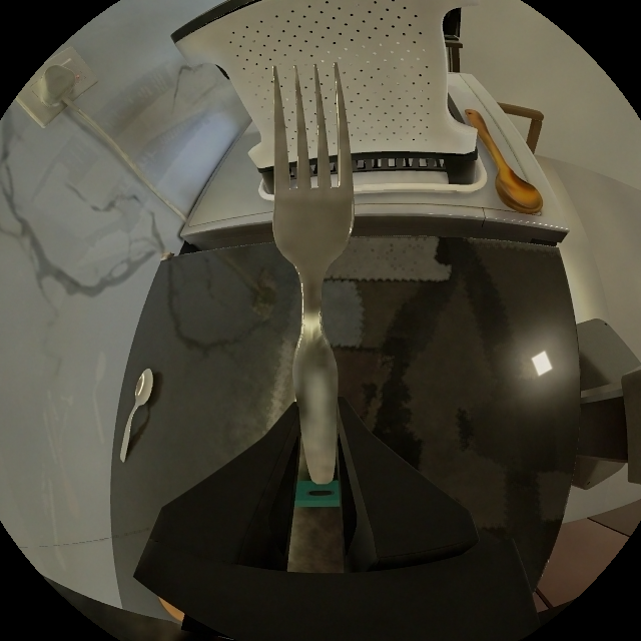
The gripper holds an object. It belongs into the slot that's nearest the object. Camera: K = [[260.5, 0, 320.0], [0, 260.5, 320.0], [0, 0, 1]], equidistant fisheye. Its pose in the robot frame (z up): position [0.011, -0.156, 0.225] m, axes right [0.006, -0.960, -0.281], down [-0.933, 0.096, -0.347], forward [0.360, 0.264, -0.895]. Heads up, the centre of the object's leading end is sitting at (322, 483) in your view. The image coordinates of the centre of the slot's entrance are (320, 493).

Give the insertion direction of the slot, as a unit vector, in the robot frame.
[-0.45, 0.14, -0.88]
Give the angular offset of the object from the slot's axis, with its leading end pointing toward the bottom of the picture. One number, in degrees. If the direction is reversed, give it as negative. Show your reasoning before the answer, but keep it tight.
Leading end at (322, 483)
50 mm back along its center line: (318, 428)
If it were straight, that would be at (310, 459)
The difference has a component of 32.0 px toward the top of the picture
At about 2.14 px/mm, that's 32.0 / 2.14 = 15.0 mm
Its rear end leans asin(15.0 / 50) = 17° that way, so its leading end points toward the bottom of the picture
So: 17
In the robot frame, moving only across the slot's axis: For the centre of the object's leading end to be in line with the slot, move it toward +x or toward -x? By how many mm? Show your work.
Move to the right ≈ -5.0 mm, along [0.05, -0.98, -0.19]
Move toward the bottom of the picture ≈ 0.1 mm, along [-0.89, -0.13, 0.43]
x: -5.0 × 0.05 + 0.1 × -0.89 = -0.3 mm
So: 0.3 mm -x
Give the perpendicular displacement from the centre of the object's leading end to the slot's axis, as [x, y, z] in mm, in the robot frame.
[-0.3, 4.9, 1.0]
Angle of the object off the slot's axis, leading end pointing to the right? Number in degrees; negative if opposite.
-4
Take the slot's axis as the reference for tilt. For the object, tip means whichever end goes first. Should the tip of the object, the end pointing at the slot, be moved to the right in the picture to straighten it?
Yes
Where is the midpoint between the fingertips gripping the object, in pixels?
(318, 409)
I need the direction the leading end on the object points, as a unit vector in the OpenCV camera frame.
[0.04, 0.91, 0.42]
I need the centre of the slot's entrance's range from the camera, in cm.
19.0 cm
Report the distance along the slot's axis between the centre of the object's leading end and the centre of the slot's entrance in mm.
Hard to tell from nearly end-on: roughly 27 to 47 mm. A look from the side would settle it.
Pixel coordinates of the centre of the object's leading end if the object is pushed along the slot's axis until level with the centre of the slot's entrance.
(327, 492)
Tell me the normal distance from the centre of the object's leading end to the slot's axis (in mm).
5.0
